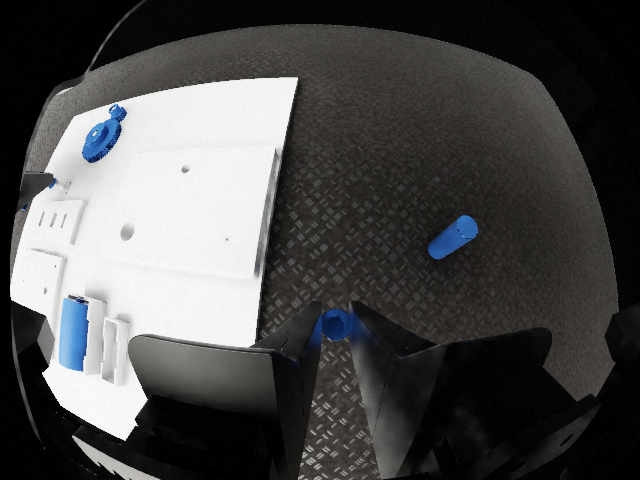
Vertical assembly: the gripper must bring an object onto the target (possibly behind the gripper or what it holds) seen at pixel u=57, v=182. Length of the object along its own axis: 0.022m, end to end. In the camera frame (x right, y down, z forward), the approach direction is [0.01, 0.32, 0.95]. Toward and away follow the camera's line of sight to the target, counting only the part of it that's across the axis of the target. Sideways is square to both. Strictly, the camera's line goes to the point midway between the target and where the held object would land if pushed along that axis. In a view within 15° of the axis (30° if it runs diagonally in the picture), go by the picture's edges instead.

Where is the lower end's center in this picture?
[53, 184]

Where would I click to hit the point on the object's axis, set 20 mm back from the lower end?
[43, 174]

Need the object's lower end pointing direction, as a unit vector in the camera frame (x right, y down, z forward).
[0.10, 0.49, 0.87]

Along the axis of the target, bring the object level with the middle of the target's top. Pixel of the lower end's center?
[55, 185]
